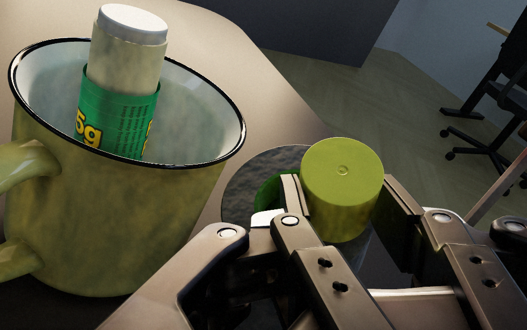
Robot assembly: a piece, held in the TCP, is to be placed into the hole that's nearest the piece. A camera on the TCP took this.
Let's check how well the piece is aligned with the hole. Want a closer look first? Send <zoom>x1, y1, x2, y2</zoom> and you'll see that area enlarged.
<zoom>190, 70, 440, 320</zoom>
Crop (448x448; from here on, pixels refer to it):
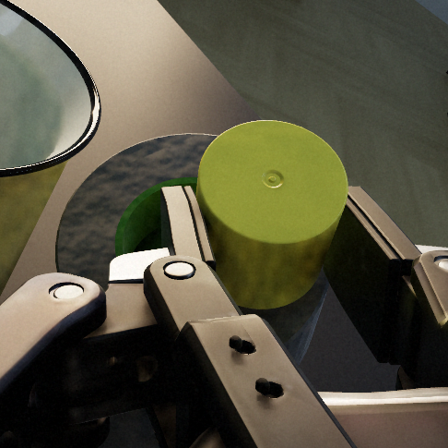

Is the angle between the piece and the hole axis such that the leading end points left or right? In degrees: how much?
Left, 2°

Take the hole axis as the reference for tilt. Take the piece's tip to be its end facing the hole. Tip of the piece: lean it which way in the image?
Right

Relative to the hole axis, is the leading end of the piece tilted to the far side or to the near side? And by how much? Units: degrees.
Far side, 1°

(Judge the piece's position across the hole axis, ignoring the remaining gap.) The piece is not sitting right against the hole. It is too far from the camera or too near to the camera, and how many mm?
Too near to the camera, by 3.5 mm.

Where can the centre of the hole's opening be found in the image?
(192, 241)

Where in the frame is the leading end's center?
(256, 249)

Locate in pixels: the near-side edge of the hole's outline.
(185, 304)

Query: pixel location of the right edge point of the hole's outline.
(263, 247)

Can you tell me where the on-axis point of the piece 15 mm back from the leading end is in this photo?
(264, 215)

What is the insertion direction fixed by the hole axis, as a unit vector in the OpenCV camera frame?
[0.05, 0.58, 0.81]

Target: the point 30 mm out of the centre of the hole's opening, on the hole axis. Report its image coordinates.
(193, 168)

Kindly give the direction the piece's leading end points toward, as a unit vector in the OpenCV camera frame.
[0.02, 0.57, 0.82]

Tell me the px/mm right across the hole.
4.2

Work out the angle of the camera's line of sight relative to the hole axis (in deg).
30°

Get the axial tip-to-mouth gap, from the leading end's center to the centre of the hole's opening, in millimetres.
5.2 mm

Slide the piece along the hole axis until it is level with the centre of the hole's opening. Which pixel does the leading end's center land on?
(254, 260)

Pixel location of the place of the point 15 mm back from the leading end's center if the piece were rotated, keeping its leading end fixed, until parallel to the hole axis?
(261, 214)
